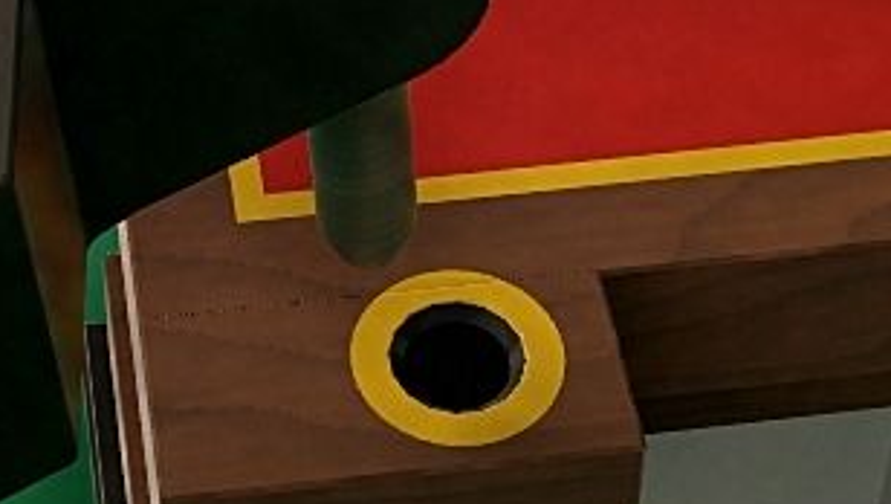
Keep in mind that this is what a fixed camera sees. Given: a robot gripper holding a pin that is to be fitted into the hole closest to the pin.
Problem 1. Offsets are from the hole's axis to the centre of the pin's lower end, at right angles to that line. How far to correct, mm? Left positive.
-5.6 mm

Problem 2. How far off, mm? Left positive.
5.6 mm

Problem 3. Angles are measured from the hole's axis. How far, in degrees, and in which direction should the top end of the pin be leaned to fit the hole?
4° to the right

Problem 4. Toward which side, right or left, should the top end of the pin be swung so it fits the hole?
right

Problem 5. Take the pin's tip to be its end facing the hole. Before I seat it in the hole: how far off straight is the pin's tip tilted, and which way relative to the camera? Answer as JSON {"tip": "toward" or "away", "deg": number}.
{"tip": "away", "deg": 3}

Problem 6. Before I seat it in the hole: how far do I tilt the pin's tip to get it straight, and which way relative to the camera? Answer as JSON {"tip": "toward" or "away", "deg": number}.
{"tip": "toward", "deg": 3}

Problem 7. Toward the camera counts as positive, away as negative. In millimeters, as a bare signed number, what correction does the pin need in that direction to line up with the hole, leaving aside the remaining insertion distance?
2.3

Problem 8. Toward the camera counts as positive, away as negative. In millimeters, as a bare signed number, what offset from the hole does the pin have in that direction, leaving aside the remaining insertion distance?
-2.3
